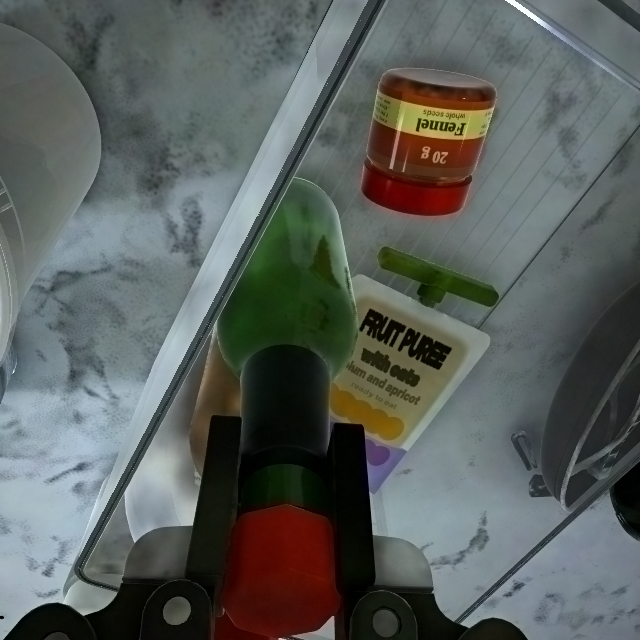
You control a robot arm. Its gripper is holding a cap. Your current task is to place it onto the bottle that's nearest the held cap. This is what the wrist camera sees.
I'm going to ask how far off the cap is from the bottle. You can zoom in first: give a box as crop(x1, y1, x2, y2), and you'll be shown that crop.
crop(170, 450, 360, 640)
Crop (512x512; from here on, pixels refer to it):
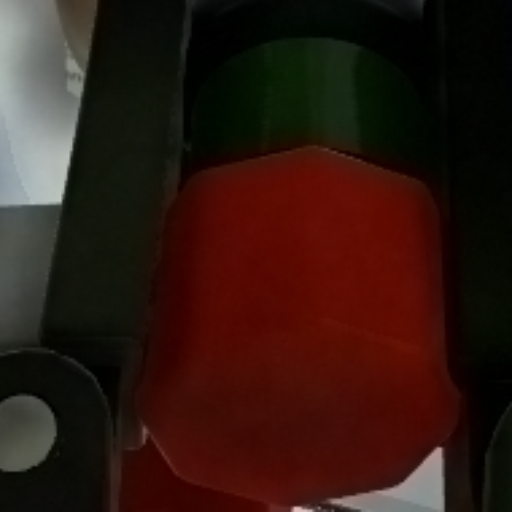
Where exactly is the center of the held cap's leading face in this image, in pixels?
[301, 248]
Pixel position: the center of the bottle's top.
[306, 232]
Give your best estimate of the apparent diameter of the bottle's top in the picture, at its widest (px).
246 px
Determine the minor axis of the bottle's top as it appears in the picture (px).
163 px
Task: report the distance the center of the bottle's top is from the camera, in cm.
13.8 cm
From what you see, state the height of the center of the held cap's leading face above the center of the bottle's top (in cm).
0.3 cm
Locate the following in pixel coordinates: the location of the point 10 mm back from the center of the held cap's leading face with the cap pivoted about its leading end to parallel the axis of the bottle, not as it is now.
[299, 362]
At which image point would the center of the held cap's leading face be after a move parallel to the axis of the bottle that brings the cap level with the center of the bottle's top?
[302, 218]
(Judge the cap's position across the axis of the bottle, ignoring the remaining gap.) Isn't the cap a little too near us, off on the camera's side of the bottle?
Yes
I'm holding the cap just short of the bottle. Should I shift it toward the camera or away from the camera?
I should shift it away from the camera.
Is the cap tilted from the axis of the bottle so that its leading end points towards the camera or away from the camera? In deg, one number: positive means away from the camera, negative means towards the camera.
-1
